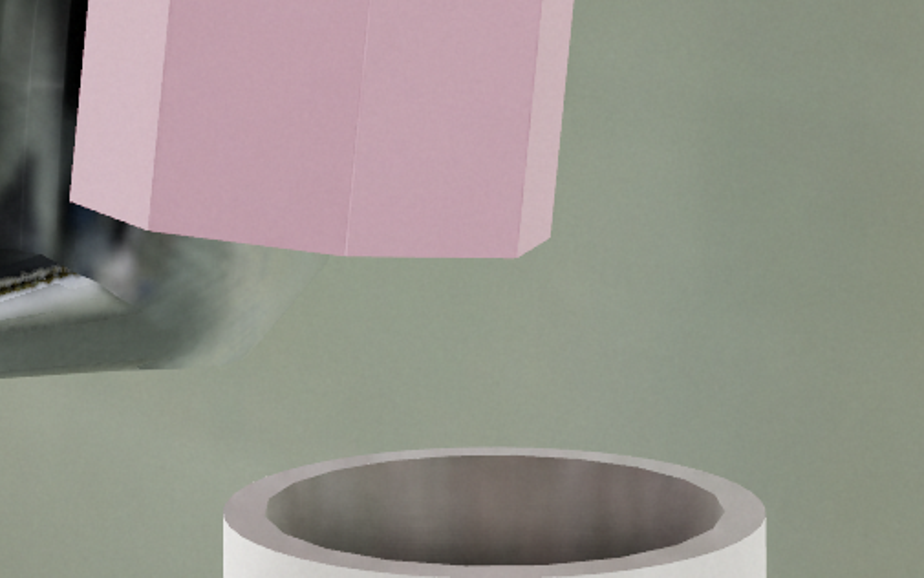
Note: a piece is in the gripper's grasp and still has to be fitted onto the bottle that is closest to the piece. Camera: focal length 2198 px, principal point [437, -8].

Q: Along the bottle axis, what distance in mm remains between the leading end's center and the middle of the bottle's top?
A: 13.1 mm
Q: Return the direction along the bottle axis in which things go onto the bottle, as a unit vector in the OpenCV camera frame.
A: [0.09, -1.00, -0.01]
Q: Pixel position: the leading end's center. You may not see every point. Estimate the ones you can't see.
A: [493, 504]
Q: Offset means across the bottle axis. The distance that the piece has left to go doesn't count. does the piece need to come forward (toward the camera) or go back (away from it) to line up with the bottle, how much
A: forward, 11.6 mm
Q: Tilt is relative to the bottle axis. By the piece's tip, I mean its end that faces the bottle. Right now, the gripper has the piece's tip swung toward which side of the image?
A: Left
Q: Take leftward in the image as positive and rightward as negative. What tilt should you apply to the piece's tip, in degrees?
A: -6°
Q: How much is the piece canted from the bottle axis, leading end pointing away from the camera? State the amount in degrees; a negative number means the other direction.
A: 0
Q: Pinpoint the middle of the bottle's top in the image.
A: [315, 221]
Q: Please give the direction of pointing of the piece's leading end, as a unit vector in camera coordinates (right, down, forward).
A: [0.00, -1.00, -0.01]
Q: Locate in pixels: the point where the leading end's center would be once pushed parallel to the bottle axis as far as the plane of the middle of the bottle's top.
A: [521, 208]
